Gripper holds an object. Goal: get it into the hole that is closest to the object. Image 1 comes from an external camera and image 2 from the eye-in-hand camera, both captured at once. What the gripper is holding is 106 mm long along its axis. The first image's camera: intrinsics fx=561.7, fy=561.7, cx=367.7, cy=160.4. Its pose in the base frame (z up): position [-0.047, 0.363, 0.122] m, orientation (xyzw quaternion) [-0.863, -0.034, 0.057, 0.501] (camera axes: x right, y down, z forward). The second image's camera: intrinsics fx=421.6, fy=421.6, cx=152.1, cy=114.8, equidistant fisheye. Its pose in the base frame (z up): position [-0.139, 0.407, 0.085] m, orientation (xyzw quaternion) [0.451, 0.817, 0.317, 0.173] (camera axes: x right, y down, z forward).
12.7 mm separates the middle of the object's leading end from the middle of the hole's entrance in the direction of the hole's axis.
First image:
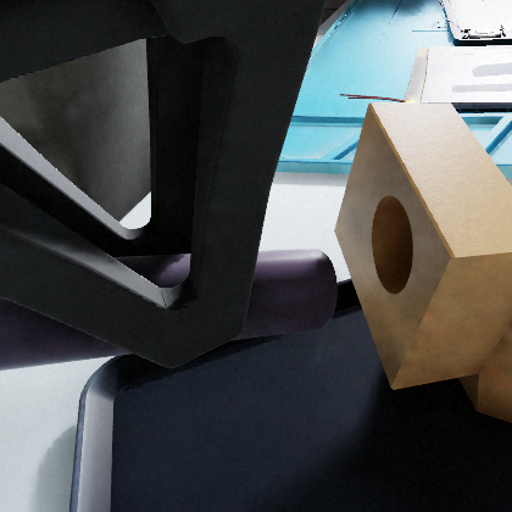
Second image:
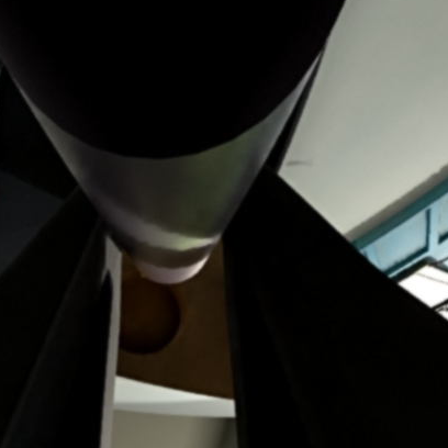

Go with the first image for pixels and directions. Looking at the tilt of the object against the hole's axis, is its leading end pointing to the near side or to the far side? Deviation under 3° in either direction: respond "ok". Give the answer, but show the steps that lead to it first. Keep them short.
If it were straight, the object would be seen about 73° from end-on
It's seen about 63° from end-on
Its rear end leans 73 - 63 = 10° to the near side, so its leading end points to the far side
Final answer: Far side

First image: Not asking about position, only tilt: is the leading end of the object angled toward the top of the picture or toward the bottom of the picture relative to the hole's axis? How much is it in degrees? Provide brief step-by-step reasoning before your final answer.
Leading end at [320, 288]
50 mm back along its center line: [56, 313]
If it were straight, that would be at [58, 317]
The difference has a component of 5.3 px toward the top of the picture
At about 5.83 px/mm, that's 5.3 / 5.83 = 0.9 mm
Its rear end leans asin(0.9 / 50) = 1° that way, so its leading end points toward the bottom of the picture
Final answer: Down, 1°

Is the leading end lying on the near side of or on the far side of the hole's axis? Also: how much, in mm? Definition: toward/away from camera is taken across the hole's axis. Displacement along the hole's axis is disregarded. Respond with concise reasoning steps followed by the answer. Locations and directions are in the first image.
Leading end at [320, 288], hole at [391, 245]
Gap along the axis ≈ 12.7 mm
Pushed straight in, it lands at [374, 283]
Its miss has a component of 20.7 px to the far side
Scale that way ≈ 1.8 px/mm
Offset = 20.7 / 1.8 = 11.5 mm
Final answer: Far side, 11.5 mm
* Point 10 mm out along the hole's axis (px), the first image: [346, 249]
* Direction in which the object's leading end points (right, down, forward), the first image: [0.85, 0.04, 0.53]
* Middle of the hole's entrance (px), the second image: [142, 310]
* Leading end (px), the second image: [168, 243]
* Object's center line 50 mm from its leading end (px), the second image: [167, 158]
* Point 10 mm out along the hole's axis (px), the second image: [146, 303]
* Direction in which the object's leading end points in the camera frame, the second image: [0.04, 0.46, 0.89]
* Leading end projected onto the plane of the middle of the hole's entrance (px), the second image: [162, 258]
